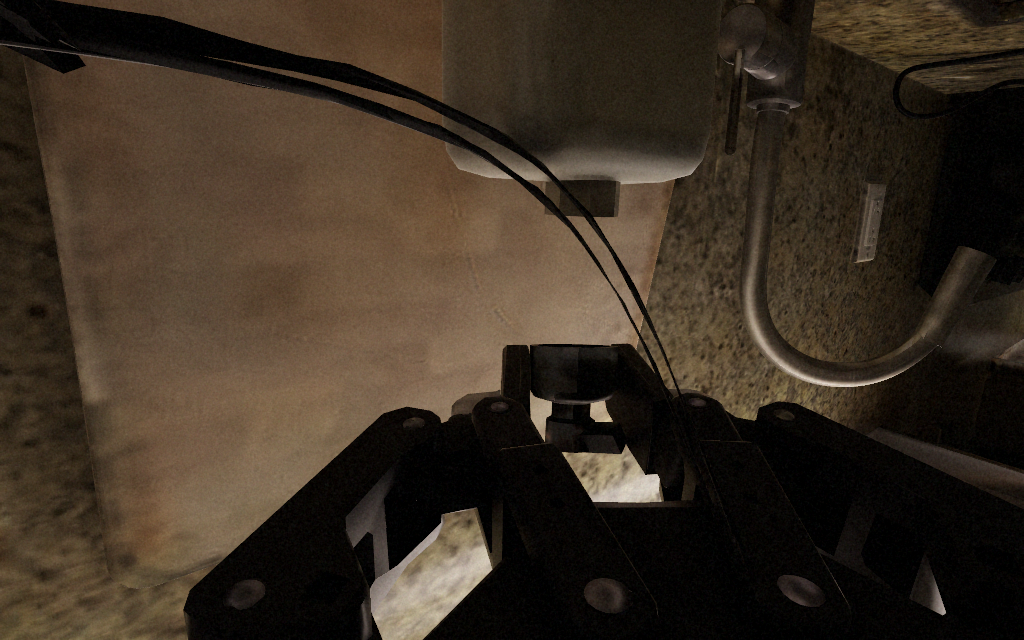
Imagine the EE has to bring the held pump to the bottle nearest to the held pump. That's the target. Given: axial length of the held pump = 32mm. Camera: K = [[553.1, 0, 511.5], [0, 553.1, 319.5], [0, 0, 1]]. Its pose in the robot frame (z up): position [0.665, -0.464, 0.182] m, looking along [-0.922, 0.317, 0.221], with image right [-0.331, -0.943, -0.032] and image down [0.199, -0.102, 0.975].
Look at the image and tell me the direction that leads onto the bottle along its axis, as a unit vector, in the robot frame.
[0.00, 0.00, -1.00]
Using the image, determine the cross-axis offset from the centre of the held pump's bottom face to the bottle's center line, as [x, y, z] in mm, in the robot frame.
[4.6, -1.0, 0.0]
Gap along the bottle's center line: 37.0 mm
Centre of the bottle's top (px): (581, 215)
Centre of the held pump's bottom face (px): (573, 343)
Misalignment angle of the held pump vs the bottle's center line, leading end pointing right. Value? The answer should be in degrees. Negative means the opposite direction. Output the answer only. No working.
-1
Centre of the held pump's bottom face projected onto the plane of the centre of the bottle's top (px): (581, 214)
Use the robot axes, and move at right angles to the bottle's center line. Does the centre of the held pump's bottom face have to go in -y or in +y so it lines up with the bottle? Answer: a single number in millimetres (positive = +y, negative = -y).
-1.0
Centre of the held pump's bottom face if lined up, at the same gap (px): (573, 348)
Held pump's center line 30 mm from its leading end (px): (569, 446)
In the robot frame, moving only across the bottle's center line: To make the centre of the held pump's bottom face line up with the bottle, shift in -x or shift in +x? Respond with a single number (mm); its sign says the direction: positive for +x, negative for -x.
4.6
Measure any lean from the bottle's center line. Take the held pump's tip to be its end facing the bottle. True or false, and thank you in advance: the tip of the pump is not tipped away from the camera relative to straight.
False
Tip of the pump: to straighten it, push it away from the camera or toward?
Toward
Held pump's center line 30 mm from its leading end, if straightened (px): (568, 439)
